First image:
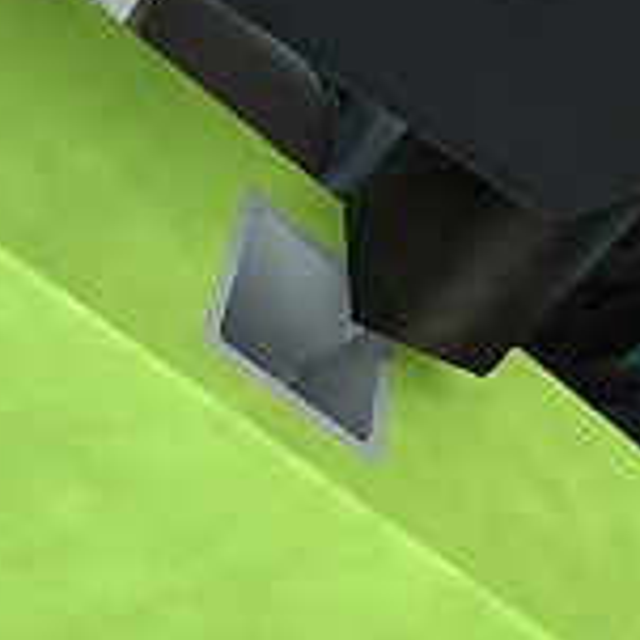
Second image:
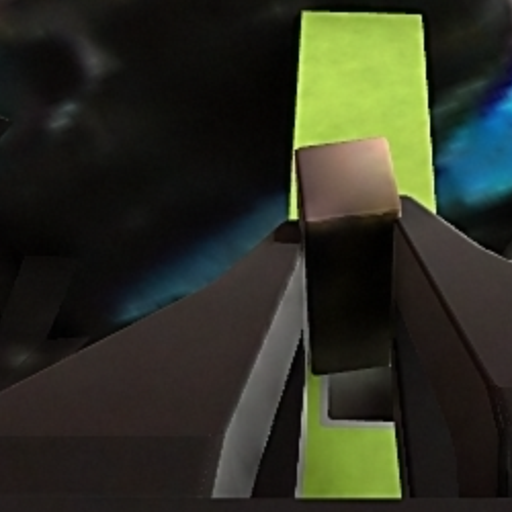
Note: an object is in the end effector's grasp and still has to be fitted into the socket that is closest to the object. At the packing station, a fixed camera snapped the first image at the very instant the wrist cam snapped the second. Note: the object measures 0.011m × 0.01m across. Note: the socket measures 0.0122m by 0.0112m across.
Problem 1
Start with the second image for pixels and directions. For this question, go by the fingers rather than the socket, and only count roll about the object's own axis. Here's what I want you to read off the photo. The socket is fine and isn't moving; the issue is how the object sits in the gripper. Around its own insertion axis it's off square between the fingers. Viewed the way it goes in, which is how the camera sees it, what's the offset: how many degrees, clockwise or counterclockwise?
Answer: 8 degrees counterclockwise
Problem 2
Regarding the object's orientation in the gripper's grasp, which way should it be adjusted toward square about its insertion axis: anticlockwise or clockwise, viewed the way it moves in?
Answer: Clockwise
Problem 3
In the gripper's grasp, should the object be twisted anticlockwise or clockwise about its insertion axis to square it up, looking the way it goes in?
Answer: Clockwise
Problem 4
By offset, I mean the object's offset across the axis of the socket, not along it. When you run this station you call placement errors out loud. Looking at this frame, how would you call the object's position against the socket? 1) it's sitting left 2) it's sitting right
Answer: 1
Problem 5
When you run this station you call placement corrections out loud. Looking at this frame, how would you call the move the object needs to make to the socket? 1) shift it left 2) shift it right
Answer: 2
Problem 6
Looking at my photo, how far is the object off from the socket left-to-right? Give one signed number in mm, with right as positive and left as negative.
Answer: -4 mm
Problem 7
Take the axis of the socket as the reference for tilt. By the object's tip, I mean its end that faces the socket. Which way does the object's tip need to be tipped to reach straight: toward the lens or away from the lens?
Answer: Toward the lens, by 10°.
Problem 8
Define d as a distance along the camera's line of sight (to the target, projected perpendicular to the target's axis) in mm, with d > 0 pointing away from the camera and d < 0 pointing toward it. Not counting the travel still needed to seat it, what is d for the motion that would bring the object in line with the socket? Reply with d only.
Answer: -4
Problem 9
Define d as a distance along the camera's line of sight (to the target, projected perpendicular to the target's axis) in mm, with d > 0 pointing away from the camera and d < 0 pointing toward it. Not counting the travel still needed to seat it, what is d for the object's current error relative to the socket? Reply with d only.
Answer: 4
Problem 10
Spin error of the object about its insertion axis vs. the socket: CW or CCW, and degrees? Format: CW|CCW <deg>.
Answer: CCW 9
